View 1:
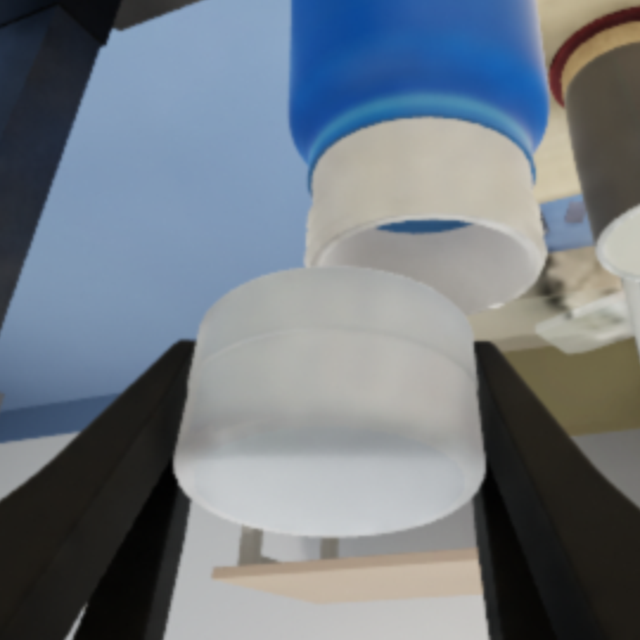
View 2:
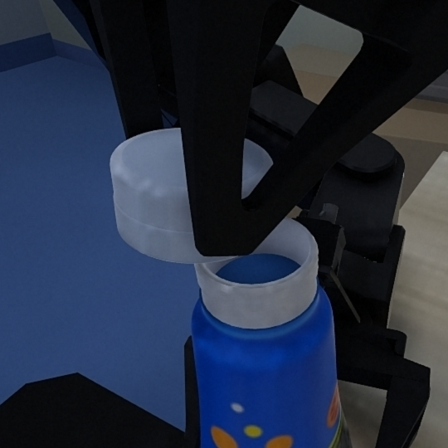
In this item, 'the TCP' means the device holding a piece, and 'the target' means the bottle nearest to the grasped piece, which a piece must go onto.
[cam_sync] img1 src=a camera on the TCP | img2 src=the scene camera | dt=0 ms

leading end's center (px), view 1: [337, 344]
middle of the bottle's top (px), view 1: [425, 273]
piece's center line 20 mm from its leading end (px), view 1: [330, 486]
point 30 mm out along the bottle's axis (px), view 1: [437, 508]
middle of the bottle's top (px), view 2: [256, 247]
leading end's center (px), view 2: [196, 221]
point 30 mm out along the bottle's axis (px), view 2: [247, 153]
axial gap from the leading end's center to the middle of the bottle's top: 6.0 mm
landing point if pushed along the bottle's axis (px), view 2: [200, 238]
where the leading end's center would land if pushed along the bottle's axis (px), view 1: [338, 306]
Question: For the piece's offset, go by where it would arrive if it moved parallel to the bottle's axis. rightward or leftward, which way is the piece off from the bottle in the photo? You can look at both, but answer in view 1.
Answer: leftward
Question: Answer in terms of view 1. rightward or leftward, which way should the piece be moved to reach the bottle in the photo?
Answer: rightward
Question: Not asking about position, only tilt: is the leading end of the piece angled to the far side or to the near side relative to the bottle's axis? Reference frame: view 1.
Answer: far side
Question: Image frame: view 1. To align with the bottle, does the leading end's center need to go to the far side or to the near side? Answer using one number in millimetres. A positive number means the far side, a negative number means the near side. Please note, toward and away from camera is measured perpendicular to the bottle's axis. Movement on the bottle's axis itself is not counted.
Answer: -11.0
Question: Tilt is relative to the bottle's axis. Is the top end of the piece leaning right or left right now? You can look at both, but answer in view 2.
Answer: Right
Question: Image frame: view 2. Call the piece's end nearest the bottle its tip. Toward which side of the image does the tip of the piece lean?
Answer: Left
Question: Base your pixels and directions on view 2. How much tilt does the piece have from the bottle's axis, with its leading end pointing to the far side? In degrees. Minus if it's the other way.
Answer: -3.5
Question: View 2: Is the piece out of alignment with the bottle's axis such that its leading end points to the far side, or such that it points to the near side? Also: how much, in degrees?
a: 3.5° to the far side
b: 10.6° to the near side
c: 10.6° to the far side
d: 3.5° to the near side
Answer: d
